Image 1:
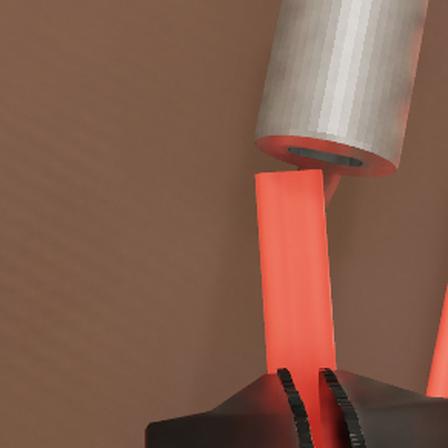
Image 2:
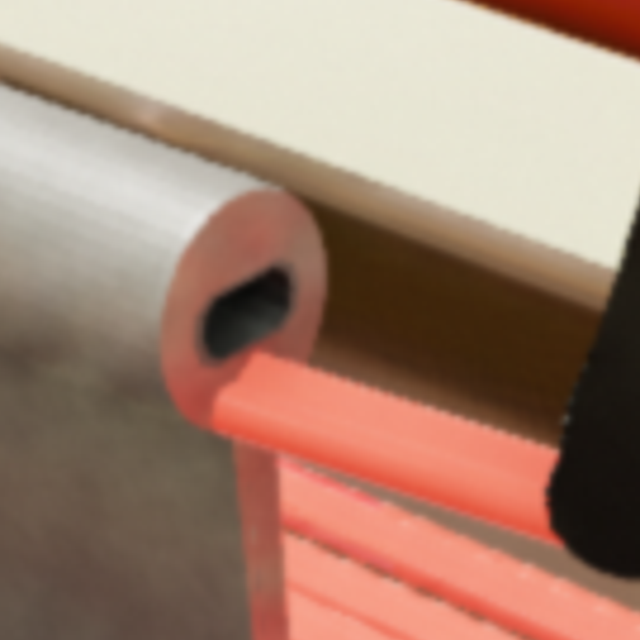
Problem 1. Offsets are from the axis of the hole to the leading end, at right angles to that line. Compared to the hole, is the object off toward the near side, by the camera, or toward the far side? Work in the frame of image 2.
Toward the near side, 0.7 mm.
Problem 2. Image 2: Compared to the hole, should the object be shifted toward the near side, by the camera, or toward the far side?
Toward the far side, 0.7 mm.
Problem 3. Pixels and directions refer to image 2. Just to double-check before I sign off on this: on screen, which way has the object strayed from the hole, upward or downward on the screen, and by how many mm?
Downward, 4.3 mm
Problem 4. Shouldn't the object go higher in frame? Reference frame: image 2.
Yes
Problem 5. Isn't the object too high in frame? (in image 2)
No
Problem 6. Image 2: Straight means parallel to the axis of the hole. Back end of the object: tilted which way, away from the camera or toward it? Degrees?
Away from the camera, 16°
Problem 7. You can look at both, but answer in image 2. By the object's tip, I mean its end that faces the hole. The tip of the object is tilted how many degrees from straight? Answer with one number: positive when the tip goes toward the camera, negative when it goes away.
+16°
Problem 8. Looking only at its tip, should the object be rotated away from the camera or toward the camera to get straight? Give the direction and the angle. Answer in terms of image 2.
Away from the camera, 16°
